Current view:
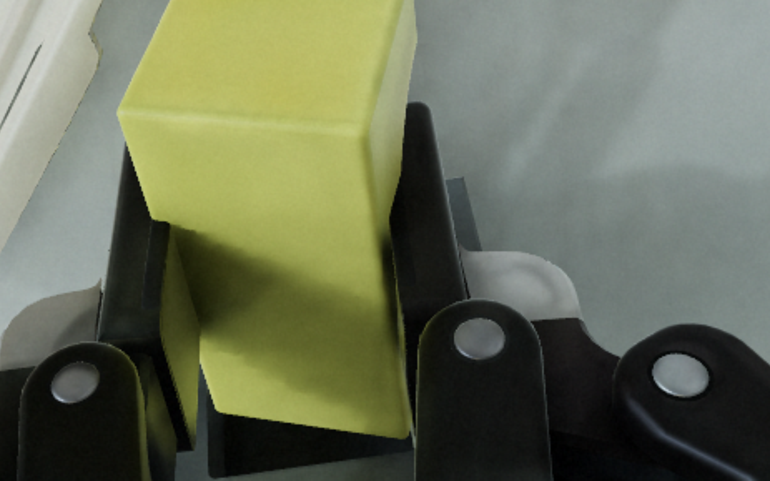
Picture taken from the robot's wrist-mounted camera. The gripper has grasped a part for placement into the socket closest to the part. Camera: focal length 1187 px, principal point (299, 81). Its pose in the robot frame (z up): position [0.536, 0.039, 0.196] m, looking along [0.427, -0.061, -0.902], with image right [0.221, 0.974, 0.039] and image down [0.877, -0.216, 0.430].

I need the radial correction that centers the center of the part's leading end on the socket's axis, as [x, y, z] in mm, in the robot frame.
[0.2, -4.7, 2.1]
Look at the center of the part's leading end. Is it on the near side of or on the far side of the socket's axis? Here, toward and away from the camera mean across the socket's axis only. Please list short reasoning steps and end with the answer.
Leading end at (331, 344), socket at (303, 376)
Gap along the axis ≈ 3.6 mm
Pushed straight in, it lands at (333, 359)
Its miss has a component of 10.5 px to the far side
Scale that way ≈ 5.68 px/mm
Offset = 10.5 / 5.68 = 1.8 mm
=> Far side
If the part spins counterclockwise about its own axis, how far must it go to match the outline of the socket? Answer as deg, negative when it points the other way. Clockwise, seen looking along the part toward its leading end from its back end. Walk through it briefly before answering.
Across its leading end, its midline runs from (241, 333) to (425, 356)
Matched to the socket, that would run from (237, 358) to (425, 330)
So it's rolled about 18° clockwise
=> +18
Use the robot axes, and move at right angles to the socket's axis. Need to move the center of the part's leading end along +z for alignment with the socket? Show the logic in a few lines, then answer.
Move right ≈ -4.9 mm, along [0.05, 1.00, -0.08]
Move to the far side ≈ -1.8 mm, along [-0.28, -0.06, -0.96]
z: -4.9 × -0.08 + -1.8 × -0.96 = 2.1 mm
=> Yes
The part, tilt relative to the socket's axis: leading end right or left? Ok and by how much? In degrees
0 degrees
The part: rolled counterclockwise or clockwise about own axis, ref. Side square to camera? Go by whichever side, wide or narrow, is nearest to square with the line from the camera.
Clockwise
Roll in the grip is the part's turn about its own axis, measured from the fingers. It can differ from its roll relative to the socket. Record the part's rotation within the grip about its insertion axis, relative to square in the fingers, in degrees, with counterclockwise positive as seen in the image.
-16°
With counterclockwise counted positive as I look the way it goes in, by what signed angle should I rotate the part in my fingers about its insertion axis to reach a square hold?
16°
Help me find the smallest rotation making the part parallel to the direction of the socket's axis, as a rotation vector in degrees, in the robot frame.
[0, -1, 0]
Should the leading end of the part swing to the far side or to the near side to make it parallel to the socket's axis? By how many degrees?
1 degree to the near side
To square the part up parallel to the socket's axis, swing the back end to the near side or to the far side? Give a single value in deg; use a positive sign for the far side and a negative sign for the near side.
+1
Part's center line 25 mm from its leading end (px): (309, 235)
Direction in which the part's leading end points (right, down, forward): [0.13, 0.73, 0.67]
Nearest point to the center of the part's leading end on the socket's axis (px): (300, 361)
